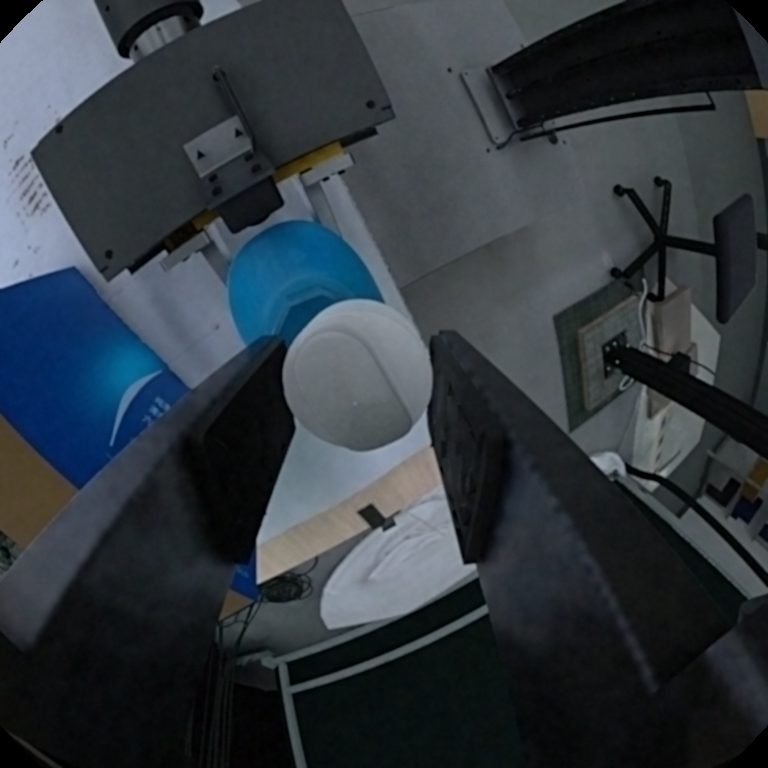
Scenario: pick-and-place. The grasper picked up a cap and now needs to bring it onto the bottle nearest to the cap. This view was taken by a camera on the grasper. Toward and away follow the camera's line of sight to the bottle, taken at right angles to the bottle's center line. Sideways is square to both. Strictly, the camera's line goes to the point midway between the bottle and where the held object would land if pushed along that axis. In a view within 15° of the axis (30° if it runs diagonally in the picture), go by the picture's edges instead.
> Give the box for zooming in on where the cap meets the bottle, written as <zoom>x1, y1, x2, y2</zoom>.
<zoom>190, 250, 440, 500</zoom>
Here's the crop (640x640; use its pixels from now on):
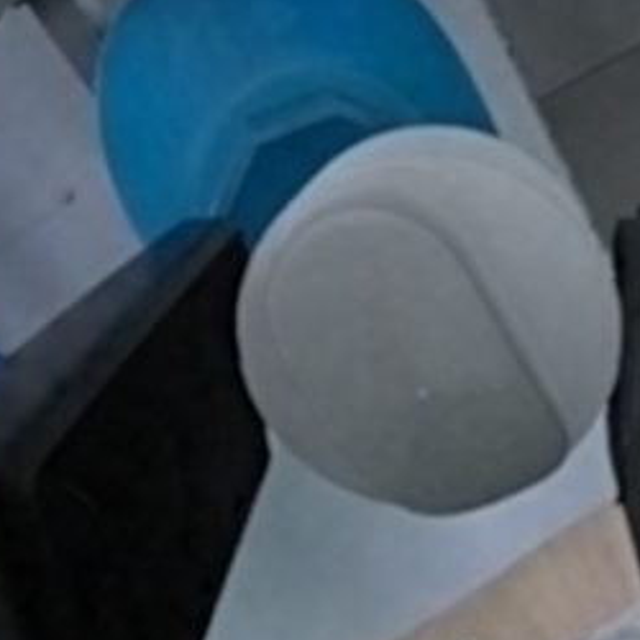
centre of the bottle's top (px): [332, 221]
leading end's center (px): [434, 284]
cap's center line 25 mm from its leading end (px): [421, 396]
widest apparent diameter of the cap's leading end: 316 px
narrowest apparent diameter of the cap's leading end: 297 px
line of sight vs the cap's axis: 19°
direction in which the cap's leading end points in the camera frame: [-0.02, -0.39, 0.92]
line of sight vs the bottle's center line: 17°
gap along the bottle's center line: 13 mm
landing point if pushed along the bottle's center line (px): [408, 244]
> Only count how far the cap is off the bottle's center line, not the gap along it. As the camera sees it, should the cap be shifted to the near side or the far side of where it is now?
the near side
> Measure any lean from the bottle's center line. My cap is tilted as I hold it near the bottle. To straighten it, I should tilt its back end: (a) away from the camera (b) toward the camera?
a
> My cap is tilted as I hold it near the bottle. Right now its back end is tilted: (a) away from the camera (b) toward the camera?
b
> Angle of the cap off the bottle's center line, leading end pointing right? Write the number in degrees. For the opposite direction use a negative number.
13
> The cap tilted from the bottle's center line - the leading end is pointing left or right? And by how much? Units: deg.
right, 13°
